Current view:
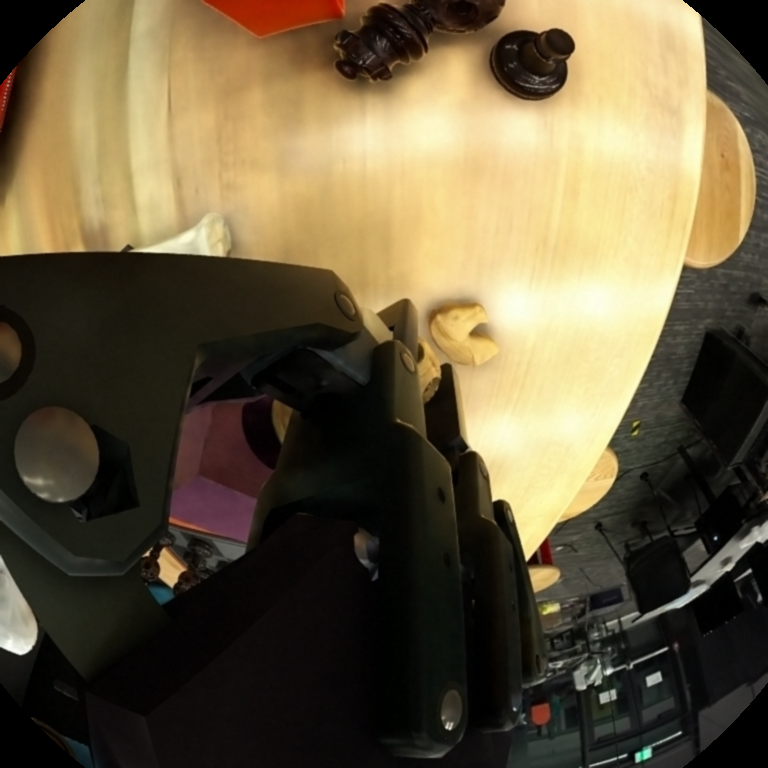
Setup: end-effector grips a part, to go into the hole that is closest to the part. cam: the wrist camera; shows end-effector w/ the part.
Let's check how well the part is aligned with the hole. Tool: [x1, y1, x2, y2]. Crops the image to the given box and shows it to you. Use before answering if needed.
[190, 270, 480, 560]
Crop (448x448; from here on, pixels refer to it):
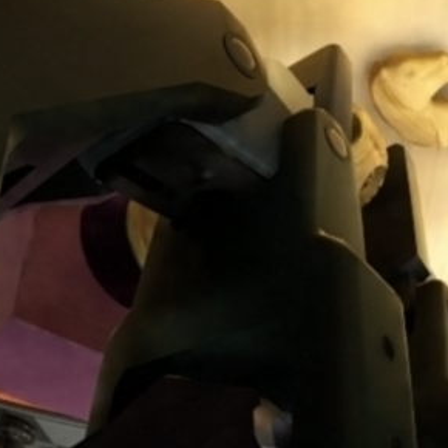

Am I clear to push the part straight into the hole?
Not yet. Swing the part's tail end 4 degrees closer to the camera, pivoting on its leading end. Shift the part 3 mm up in the image and 6 mm closer to the camera. Then guide it straight in.

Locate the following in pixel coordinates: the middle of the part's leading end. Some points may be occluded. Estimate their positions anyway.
(169, 246)

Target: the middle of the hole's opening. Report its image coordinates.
(139, 248)

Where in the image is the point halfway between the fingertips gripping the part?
(334, 123)

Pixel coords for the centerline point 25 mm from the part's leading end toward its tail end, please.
(251, 199)

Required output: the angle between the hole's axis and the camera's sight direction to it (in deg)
49

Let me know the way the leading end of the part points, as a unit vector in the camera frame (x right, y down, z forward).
[-0.83, 0.47, 0.31]

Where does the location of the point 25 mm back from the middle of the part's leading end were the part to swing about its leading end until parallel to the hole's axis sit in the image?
(248, 202)

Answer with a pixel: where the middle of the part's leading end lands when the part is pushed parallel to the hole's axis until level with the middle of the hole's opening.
(158, 252)
